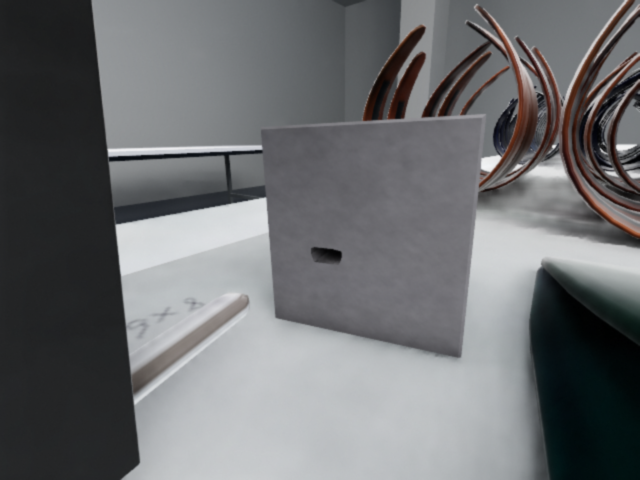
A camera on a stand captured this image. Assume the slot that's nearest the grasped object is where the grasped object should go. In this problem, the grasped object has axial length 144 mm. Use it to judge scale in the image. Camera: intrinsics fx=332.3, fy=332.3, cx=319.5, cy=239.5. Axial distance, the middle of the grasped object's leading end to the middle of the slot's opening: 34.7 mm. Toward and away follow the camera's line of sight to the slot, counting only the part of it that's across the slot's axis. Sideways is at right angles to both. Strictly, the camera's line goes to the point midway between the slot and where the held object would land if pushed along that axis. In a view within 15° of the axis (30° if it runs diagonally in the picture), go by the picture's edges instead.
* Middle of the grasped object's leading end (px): (239, 300)
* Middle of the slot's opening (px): (326, 255)
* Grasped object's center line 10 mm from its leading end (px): (198, 330)
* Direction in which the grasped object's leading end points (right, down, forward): [0.47, -0.34, 0.82]
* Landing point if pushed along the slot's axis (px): (317, 247)
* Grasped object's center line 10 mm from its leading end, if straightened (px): (200, 327)
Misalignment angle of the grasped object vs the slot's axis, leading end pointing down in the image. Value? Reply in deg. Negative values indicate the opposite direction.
-1
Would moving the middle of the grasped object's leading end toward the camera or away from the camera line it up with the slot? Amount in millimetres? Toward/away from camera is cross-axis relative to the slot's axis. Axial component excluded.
0.6 mm toward
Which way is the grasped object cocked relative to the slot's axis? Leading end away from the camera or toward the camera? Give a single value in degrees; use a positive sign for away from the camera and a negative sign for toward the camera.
-6
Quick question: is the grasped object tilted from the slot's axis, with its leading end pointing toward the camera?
Yes
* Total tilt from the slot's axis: 6 deg
